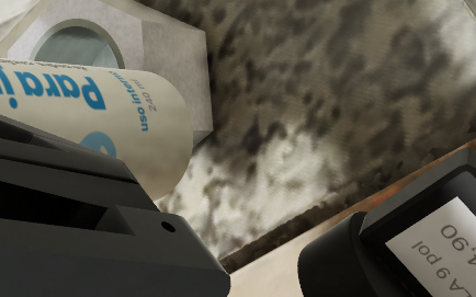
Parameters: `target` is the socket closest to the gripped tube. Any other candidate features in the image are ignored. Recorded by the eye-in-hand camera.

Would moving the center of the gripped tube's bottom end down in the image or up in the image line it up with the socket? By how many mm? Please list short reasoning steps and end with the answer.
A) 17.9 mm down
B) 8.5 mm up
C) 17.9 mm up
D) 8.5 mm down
Leading end at [137, 137], socket at [72, 87]
Gap along the axis ≈ 12.3 mm
Pushed straight in, it lands at [157, 137]
Its miss has a component of 46.3 px down in the image
Scale that way ≈ 2.59 px/mm
Offset = 46.3 / 2.59 = 17.9 mm
So: C
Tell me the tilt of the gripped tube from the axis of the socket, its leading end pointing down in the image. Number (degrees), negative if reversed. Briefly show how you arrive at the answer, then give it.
Leading end at [137, 137]
20 mm back along its center line: [101, 137]
If it were straight, that would be at [101, 137]
The difference has a component of 0.5 px down in the image
At about 2.95 px/mm, that's 0.5 / 2.95 = 0.2 mm
Its rear end leans asin(0.2 / 20) = 1° that way, so its leading end points up in the image
So: -1
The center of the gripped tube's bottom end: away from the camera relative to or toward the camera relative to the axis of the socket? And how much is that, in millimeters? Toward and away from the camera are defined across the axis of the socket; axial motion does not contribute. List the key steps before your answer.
Leading end at [137, 137], socket at [72, 87]
Gap along the axis ≈ 12.3 mm
Pushed straight in, it lands at [157, 137]
Its miss has a component of 86.4 px toward the camera
Scale that way ≈ 2.03 px/mm
Offset = 86.4 / 2.03 = 42.6 mm
So: Toward, 42.6 mm
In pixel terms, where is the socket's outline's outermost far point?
[28, 87]
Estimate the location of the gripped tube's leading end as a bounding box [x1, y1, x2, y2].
[86, 70, 193, 202]
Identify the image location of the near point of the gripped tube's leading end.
[193, 140]
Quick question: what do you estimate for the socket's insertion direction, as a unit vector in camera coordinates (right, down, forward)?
[0.63, -0.01, 0.78]
